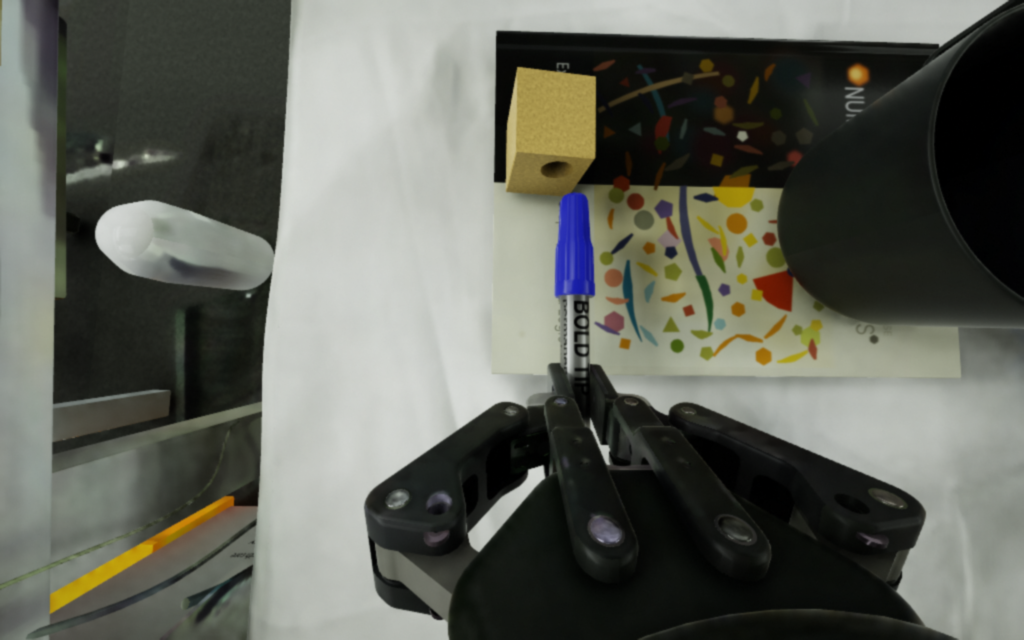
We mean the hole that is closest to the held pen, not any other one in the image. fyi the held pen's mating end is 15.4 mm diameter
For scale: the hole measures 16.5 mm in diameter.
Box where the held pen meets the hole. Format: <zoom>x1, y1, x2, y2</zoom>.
<zoom>490, 130, 660, 300</zoom>
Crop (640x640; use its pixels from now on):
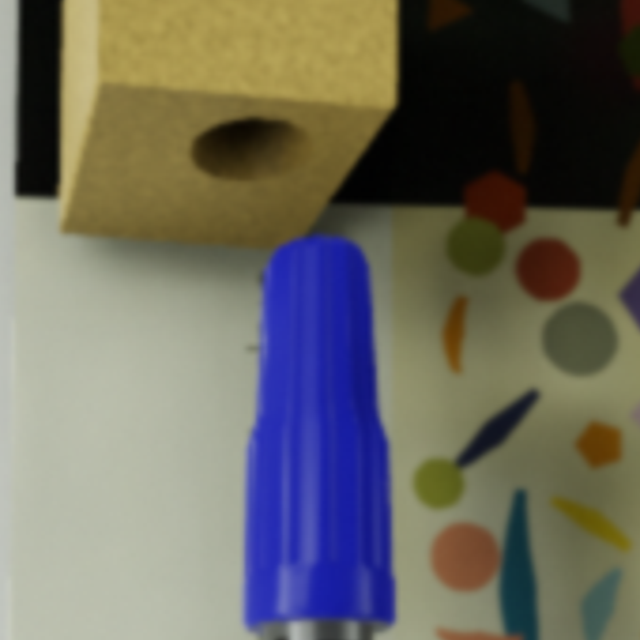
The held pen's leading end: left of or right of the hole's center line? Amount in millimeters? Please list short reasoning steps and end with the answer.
Leading end at (316, 256), hole at (251, 150)
Gap along the axis ≈ 15.1 mm
Pushed straight in, it lands at (317, 145)
Its miss has a component of 66.0 px right
Scale that way ≈ 7.55 px/mm
Offset = 66.0 / 7.55 = 8.7 mm
=> 8.7 mm right
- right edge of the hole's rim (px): (315, 147)
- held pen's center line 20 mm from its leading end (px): (317, 402)
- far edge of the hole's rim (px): (252, 181)
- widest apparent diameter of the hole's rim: 127 px
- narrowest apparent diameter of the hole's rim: 63 px
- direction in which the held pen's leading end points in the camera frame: [0.01, -1.00, 0.09]
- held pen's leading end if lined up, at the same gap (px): (250, 260)
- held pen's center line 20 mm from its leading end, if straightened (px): (315, 404)
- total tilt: 2°
